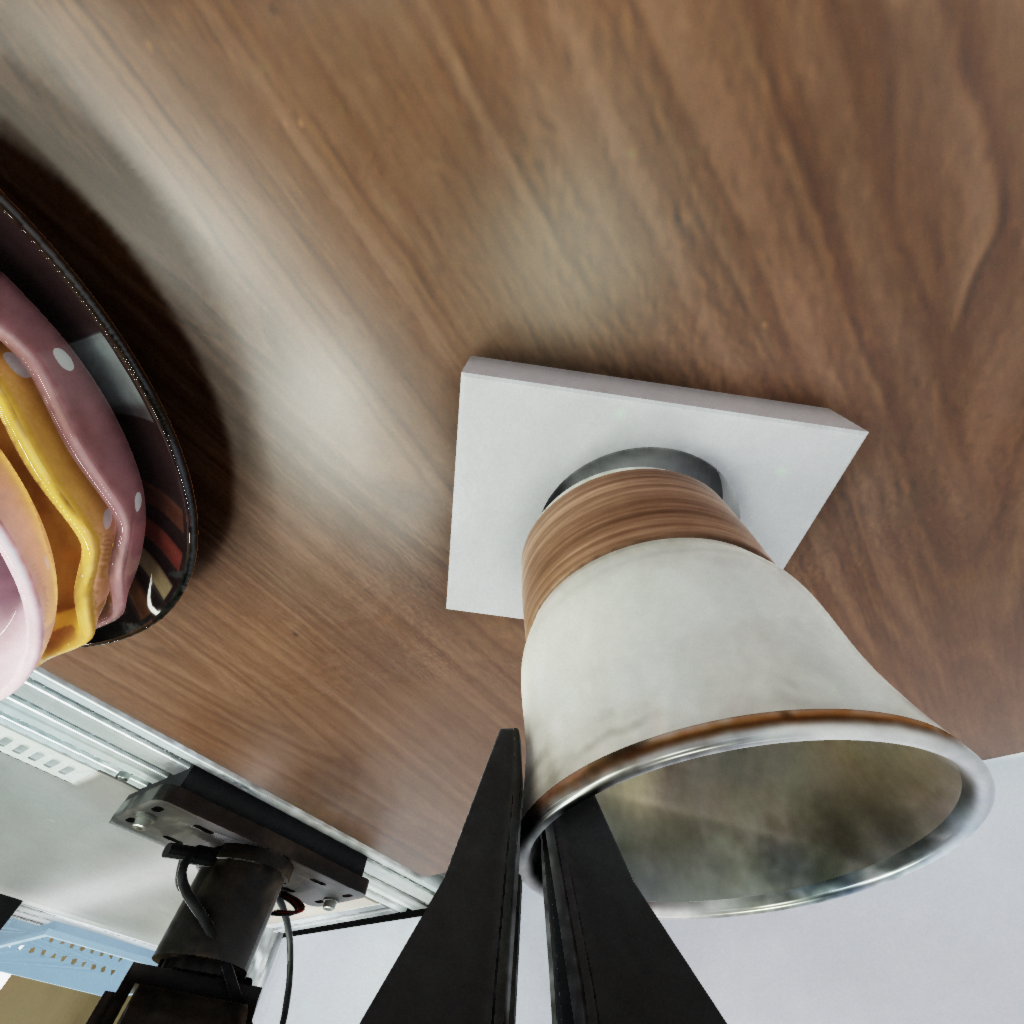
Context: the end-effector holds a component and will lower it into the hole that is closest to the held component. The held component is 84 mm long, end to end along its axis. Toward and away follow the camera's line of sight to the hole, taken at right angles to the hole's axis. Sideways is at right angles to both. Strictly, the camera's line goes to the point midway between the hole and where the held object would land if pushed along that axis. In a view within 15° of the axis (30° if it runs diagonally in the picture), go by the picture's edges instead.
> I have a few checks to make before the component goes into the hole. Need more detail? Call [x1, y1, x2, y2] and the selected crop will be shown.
[270, 360, 880, 970]
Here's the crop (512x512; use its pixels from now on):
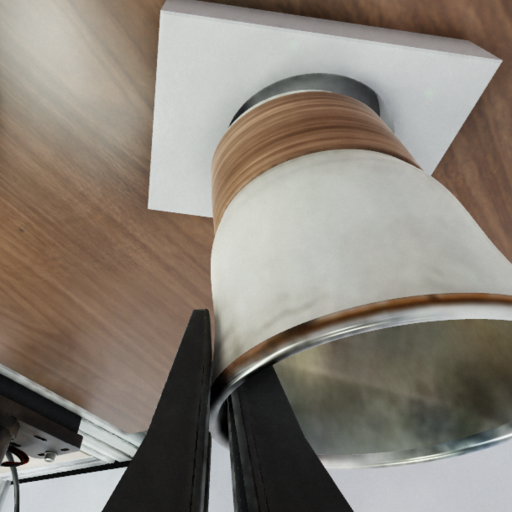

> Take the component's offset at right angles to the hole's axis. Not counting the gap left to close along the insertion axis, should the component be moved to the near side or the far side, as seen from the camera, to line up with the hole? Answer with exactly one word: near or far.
far

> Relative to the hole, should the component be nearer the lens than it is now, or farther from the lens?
Farther

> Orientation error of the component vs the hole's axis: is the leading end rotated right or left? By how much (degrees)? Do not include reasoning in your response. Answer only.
left, 4°

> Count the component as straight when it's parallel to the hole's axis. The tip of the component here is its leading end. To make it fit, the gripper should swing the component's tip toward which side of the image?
Right

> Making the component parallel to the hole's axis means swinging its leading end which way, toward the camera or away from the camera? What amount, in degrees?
away, 3°

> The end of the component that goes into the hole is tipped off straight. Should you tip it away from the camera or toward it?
away

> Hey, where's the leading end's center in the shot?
(295, 159)

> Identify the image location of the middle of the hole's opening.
(306, 149)

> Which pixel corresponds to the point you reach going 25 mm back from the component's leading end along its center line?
(312, 205)

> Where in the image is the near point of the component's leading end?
(275, 93)

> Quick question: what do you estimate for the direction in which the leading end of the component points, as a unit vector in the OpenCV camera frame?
[-0.03, -0.55, 0.83]

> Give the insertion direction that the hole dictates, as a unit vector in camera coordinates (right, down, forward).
[0.06, -0.54, 0.84]

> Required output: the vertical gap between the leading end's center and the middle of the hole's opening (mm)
11.7 mm

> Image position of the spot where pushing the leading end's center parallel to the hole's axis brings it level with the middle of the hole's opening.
(290, 142)

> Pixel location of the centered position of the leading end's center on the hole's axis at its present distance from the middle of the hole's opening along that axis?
(312, 166)

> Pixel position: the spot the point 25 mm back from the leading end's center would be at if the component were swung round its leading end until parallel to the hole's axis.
(306, 204)
